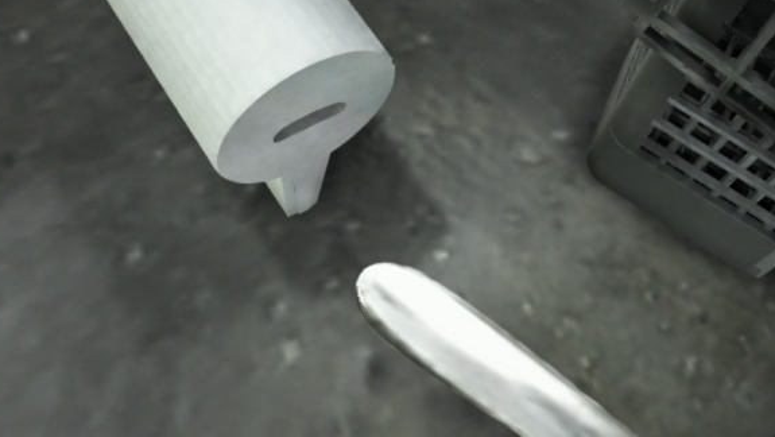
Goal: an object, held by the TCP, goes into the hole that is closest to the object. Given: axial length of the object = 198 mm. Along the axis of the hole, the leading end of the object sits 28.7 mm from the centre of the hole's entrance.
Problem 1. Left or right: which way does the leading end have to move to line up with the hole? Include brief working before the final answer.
Leading end at [361, 274], hole at [310, 120]
Gap along the axis ≈ 28.7 mm
Pushed straight in, it lands at [266, 133]
Its miss has a component of 43.8 px left
Scale that way ≈ 6.09 px/mm
Offset = 43.8 / 6.09 = 7.2 mm
So: Right
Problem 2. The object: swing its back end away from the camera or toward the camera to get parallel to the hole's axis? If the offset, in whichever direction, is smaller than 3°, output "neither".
Toward
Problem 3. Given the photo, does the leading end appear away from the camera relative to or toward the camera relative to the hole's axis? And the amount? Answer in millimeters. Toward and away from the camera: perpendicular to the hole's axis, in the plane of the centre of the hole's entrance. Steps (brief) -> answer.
Leading end at [361, 274], hole at [310, 120]
Gap along the axis ≈ 28.7 mm
Pushed straight in, it lands at [266, 133]
Its miss has a component of 12.8 px toward the camera
Scale that way ≈ 2.6 px/mm
Offset = 12.8 / 2.6 = 4.9 mm
So: Toward, 4.9 mm
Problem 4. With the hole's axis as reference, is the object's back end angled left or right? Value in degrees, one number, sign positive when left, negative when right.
-19
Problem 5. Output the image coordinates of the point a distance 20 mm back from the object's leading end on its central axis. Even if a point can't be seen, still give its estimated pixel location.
[467, 351]
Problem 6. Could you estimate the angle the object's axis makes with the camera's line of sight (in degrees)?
82°
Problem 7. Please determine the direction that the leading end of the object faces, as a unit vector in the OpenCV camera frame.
[-0.82, -0.57, 0.09]
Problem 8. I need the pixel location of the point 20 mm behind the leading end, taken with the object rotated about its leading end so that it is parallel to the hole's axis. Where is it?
[435, 383]
